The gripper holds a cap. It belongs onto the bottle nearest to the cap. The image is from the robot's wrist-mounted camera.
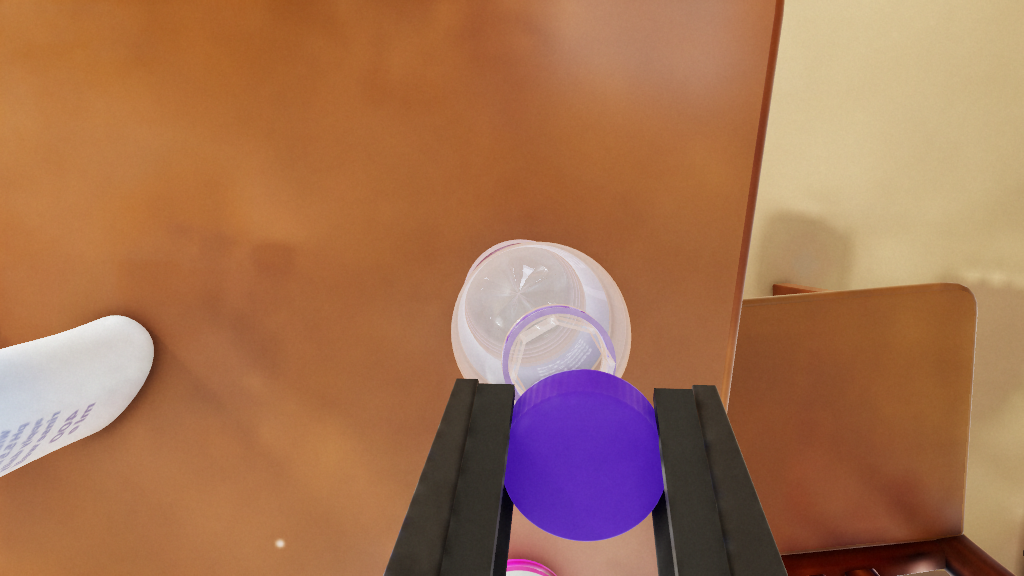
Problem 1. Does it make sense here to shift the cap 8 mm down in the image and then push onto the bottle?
Not yet. That move goes the wrong way. Tilt the cap's rear end 8° right and 9° up in the image, pivoting on its leading end. Shift the cap 8 mm up in the image. Then slide it straight on.

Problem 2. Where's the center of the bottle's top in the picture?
(563, 371)

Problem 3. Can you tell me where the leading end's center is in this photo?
(582, 442)

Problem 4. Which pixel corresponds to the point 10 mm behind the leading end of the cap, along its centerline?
(583, 466)

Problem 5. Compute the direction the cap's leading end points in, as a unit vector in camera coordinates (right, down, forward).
[0.10, -0.24, 0.96]

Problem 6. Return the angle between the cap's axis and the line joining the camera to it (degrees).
27°

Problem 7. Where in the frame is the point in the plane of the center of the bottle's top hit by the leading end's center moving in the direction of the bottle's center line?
(563, 400)

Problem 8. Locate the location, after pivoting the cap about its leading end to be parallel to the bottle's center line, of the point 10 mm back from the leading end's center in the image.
(590, 458)
